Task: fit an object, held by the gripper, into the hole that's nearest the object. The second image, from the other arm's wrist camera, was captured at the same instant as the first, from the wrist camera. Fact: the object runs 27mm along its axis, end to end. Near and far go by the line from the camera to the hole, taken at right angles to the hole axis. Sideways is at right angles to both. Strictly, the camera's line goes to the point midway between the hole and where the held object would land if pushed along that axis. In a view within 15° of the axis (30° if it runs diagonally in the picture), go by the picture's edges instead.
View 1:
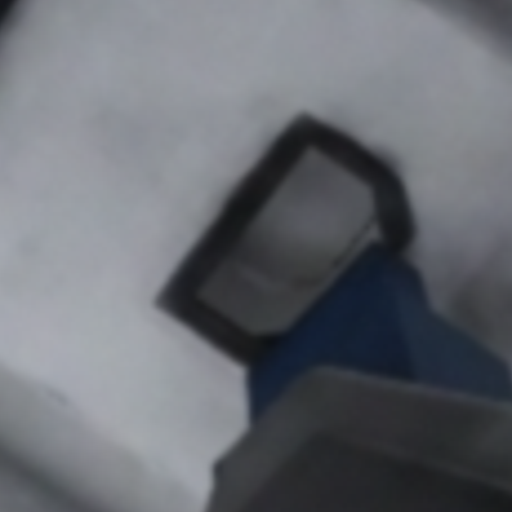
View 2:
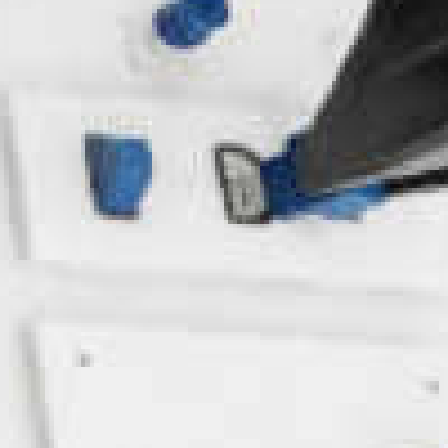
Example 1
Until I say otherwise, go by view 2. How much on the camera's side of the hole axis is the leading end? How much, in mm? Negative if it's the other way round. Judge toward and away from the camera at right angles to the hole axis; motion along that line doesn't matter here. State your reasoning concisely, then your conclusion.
View 2: leading end at (276, 193), hole at (245, 184)
View 1: leading end at (344, 331), hole at (296, 255)
Let g be the gap along the axis, d the offset away from view 2's camera, and s the offset downward in view 2
s ≈ 5.5 mm
In view 2 it looks 4.8 mm out along the axis: 0.6 g + 0.8 d - 0.01 s = 4.8
In view 1 it looks 5.8 mm across the axis (right is positive): 0.98 d + 0.18 s = 5.8
Solving: g = 1.5 mm, d = 4.9 mm
Answer: -4.9
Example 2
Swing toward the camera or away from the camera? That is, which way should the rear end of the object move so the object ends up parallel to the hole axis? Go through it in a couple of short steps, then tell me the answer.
If it were straight, the object would be seen about 37° from end-on
It's seen about 51° from end-on
Its rear end leans 51 - 37 = 14° away from the camera, so its leading end points toward the camera
Answer: toward
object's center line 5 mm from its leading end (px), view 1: (350, 366)
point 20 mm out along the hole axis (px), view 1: (254, 381)
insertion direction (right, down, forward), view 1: [0.15, -0.30, 0.94]
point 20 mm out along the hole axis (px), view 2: (290, 162)
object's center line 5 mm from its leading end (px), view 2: (291, 187)
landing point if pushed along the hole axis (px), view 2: (272, 195)
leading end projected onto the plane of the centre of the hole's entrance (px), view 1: (346, 322)
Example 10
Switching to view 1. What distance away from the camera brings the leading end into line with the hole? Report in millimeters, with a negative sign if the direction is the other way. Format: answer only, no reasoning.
-4.7
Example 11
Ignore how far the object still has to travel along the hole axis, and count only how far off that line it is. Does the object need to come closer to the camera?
Yes.
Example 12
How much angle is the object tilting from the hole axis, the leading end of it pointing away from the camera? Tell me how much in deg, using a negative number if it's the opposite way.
-1
